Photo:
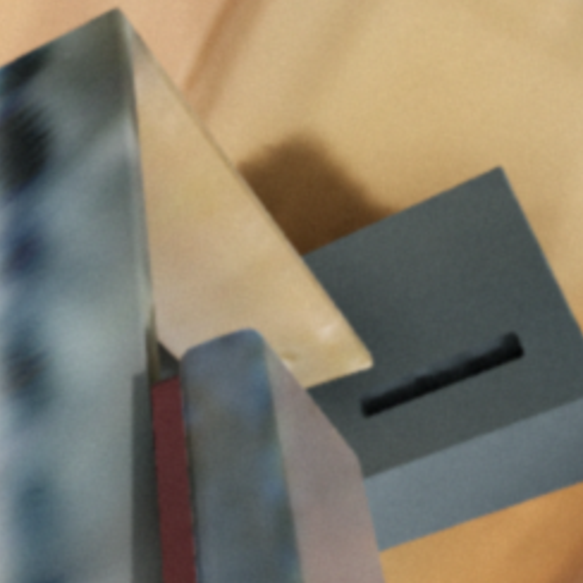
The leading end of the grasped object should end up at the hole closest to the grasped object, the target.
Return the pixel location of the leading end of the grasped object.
[299, 384]

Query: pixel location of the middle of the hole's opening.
[437, 375]

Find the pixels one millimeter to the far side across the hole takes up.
7.0

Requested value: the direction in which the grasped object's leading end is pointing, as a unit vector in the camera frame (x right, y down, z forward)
[0.53, 0.44, 0.73]

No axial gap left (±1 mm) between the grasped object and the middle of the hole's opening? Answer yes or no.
No

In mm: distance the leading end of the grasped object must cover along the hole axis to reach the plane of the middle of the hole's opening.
5.9 mm

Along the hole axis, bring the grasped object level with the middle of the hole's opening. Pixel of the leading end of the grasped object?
[315, 405]

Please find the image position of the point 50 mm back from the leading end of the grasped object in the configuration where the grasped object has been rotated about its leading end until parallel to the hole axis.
[109, 136]

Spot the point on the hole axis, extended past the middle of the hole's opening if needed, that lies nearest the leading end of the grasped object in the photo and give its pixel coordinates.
[424, 352]

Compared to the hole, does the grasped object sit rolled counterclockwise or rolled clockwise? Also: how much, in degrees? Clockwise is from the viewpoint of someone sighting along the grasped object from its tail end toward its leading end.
Clockwise, 6°

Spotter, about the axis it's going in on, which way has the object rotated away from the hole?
Clockwise

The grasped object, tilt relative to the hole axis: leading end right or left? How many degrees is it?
Right, 1°

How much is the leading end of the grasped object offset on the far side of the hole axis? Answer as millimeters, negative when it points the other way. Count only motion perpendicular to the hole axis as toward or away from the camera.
5.8

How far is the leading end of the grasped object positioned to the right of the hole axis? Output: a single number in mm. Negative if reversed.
-14.5

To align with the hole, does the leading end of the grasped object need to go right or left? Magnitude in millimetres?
Right, 14.5 mm
